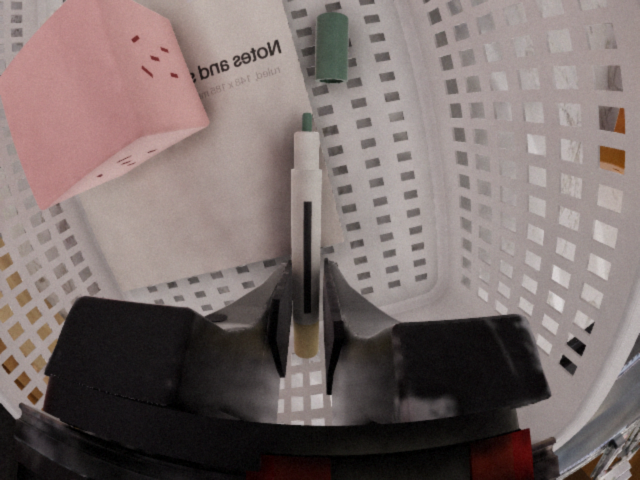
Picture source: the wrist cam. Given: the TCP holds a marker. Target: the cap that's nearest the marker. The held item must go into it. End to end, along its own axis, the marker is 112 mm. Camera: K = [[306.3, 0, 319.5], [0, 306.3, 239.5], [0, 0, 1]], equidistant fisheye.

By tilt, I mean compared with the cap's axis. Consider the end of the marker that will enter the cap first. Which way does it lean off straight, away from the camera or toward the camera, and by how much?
Away from the camera, 2.7°
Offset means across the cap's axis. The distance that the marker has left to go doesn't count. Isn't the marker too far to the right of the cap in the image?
No
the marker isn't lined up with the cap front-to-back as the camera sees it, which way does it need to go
back, away from the camera
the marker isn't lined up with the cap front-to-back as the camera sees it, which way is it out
forward, toward the camera
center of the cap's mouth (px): (331, 81)
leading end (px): (307, 112)
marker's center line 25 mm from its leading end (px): (306, 174)
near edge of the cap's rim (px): (331, 79)
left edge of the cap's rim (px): (319, 80)
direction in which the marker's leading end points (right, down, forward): [0.02, -0.95, -0.31]
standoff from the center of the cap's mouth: 14.2 mm
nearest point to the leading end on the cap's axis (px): (330, 113)
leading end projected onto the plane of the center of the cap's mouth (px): (307, 77)
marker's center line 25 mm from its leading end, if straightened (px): (306, 173)
